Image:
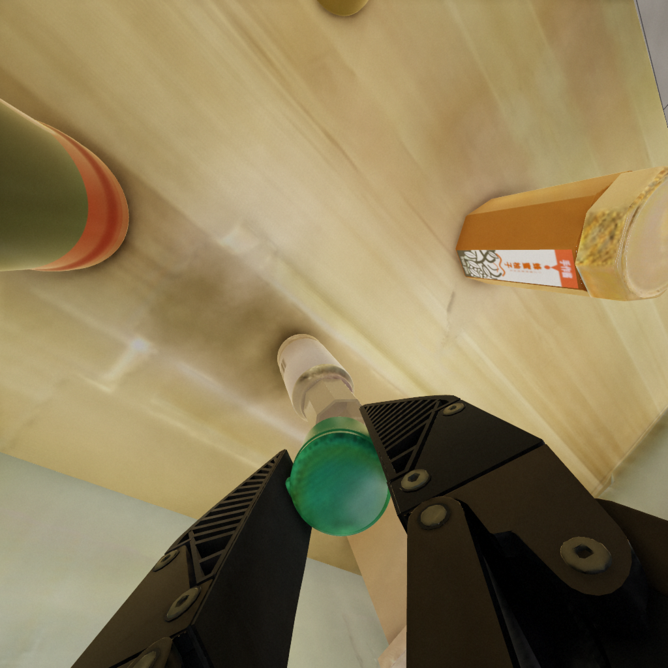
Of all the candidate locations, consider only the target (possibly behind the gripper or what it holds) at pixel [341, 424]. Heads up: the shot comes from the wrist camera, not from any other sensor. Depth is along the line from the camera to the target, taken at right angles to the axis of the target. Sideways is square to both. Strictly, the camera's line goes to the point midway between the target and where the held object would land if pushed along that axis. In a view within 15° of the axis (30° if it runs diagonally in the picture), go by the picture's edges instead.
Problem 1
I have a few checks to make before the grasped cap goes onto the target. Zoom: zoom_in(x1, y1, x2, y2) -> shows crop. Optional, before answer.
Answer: zoom_in(270, 380, 440, 550)
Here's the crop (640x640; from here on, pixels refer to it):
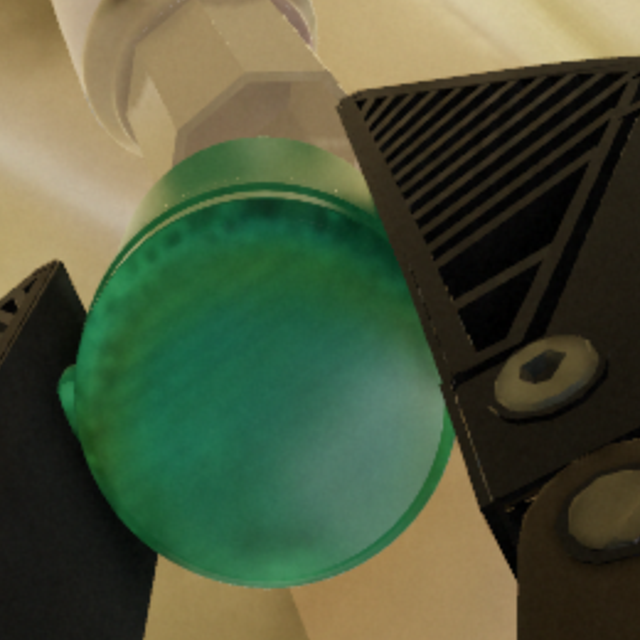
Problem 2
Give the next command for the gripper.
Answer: Tilt the grasped cap's tail end 8° right and 25° to the far side, pivoting on its leading end. Move the grasped cap 7.4 mm right and 1.2 mm to the near side. Then slide it straight on.
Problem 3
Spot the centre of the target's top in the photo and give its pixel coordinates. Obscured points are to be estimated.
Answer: [270, 165]
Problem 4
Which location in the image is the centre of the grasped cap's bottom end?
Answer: [264, 284]
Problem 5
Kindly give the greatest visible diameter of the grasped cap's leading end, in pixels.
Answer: 301 px
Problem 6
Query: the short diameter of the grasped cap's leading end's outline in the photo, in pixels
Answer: 296 px
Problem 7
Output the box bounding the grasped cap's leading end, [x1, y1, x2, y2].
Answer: [115, 135, 413, 435]
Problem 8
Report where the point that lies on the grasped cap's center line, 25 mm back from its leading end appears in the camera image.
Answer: [265, 391]
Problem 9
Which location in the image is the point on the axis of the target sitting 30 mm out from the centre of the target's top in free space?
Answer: [371, 331]
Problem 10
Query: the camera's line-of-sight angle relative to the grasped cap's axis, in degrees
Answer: 20°
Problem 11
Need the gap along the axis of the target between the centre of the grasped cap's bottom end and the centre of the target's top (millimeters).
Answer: 15.4 mm
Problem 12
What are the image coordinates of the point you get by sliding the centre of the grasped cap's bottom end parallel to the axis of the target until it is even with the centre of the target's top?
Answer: [223, 203]
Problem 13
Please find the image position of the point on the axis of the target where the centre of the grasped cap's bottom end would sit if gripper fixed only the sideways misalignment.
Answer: [316, 241]
